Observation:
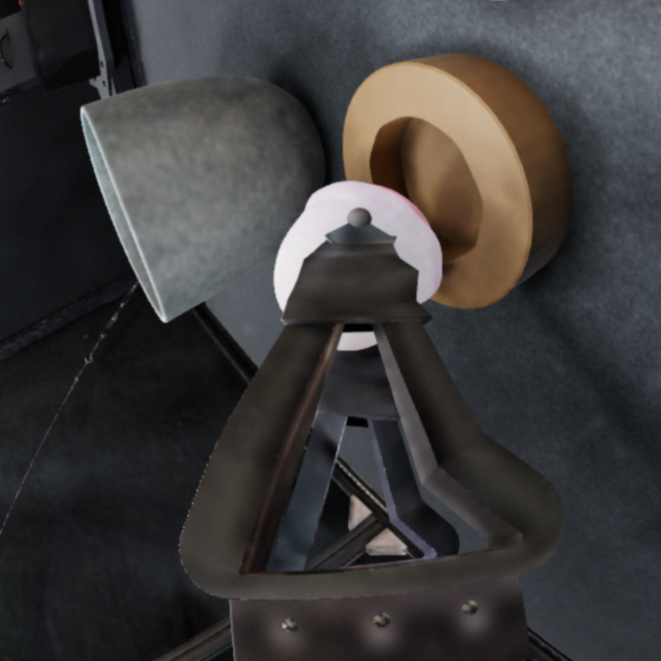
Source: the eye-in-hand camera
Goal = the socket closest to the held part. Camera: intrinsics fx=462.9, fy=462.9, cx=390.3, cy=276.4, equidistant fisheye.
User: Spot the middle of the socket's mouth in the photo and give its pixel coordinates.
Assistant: [420, 193]
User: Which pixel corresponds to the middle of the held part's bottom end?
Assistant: [387, 224]
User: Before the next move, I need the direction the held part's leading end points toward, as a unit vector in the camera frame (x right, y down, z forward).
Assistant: [0.47, -0.71, 0.53]
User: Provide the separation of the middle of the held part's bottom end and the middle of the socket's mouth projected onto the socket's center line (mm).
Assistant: 8 mm
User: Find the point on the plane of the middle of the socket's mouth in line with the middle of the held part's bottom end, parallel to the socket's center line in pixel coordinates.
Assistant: [406, 215]
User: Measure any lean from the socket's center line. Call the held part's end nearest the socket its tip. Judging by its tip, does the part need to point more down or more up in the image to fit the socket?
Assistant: down
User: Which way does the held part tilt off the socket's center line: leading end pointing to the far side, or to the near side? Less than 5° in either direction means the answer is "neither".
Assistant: Far side
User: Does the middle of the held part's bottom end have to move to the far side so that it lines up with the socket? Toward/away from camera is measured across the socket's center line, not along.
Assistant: No
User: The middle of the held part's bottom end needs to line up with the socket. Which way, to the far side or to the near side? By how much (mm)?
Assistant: Near side, 12 mm
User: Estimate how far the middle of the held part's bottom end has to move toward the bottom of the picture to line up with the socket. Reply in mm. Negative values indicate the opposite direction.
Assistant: -4
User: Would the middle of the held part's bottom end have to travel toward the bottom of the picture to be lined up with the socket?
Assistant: No
